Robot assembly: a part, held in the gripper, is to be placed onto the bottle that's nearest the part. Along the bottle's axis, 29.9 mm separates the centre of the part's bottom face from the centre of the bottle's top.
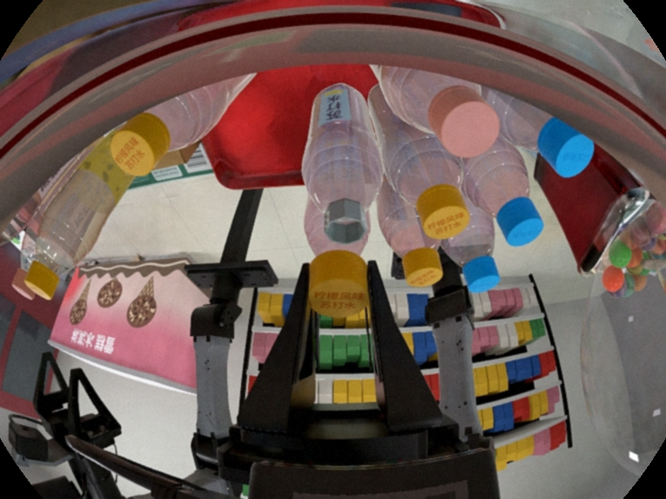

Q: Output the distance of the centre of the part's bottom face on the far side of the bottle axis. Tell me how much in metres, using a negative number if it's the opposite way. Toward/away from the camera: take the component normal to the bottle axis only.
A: -0.0024
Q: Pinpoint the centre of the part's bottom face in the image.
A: [338, 272]
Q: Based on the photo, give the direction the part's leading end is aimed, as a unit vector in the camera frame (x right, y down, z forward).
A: [0.00, -0.65, 0.76]
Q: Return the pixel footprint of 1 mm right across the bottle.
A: 1.7
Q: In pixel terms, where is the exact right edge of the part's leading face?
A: [368, 271]
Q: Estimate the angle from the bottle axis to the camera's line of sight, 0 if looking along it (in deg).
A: 50°
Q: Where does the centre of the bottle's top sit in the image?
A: [345, 231]
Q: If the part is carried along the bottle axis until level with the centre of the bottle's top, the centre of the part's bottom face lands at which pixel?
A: [337, 229]
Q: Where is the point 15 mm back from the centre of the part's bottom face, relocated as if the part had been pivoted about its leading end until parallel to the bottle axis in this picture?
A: [338, 298]
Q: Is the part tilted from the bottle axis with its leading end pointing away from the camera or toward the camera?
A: Away
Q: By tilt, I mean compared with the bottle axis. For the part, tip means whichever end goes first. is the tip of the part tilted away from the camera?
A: yes
